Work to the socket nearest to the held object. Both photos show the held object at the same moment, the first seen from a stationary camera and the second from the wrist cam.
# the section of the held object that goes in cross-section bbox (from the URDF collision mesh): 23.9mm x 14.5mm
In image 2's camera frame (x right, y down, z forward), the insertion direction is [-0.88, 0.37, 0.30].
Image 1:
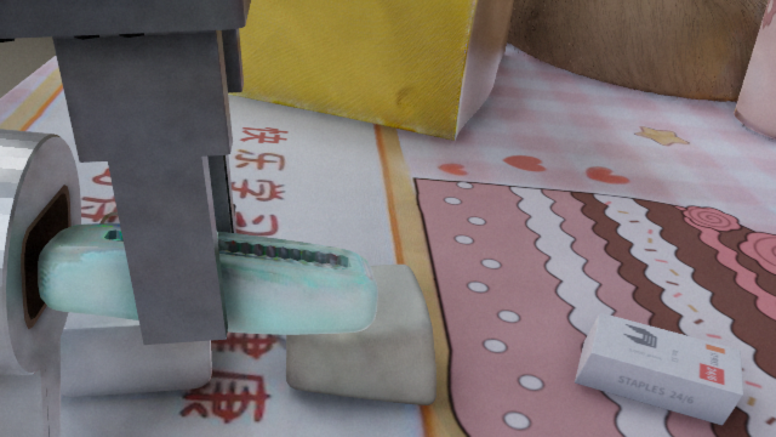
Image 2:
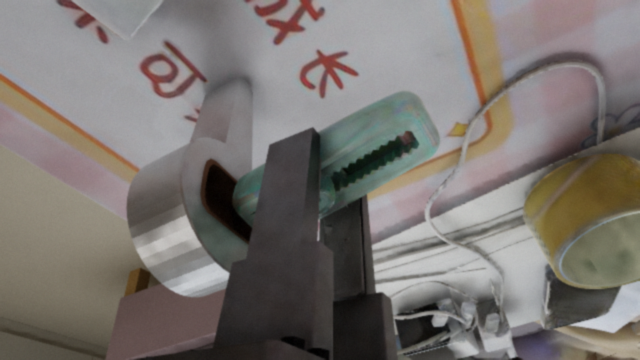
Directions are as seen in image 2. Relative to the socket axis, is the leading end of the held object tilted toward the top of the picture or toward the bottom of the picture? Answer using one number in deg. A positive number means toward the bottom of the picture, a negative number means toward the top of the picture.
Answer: 5
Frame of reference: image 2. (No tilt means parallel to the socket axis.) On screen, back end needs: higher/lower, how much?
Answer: Lower, 5°
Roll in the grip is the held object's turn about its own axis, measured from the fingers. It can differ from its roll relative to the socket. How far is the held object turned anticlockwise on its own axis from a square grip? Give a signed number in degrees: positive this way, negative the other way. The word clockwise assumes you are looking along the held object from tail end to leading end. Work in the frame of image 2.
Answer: -12
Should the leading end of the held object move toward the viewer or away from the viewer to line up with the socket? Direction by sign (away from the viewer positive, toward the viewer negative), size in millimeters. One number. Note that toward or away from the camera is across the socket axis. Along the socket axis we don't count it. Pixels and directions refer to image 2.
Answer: -4
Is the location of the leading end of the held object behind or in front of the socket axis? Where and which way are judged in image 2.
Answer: Behind
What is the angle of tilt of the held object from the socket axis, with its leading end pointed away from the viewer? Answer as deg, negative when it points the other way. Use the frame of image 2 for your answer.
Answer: 1
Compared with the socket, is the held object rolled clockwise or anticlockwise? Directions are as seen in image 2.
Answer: Clockwise
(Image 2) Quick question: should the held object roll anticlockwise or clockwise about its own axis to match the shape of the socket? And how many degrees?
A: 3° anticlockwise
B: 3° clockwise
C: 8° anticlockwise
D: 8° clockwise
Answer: C
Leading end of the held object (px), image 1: (43, 263)
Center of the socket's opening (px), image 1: (48, 253)
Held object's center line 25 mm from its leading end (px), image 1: (167, 274)
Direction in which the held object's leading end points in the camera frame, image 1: [-0.98, -0.10, -0.18]
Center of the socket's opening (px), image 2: (234, 205)
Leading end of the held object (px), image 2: (247, 214)
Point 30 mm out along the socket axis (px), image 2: (310, 172)
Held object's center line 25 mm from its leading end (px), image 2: (305, 183)
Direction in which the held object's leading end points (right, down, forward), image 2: [-0.84, 0.45, 0.32]
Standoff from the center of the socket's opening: 1 mm
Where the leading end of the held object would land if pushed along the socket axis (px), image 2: (245, 215)
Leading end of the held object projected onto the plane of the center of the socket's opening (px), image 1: (39, 262)
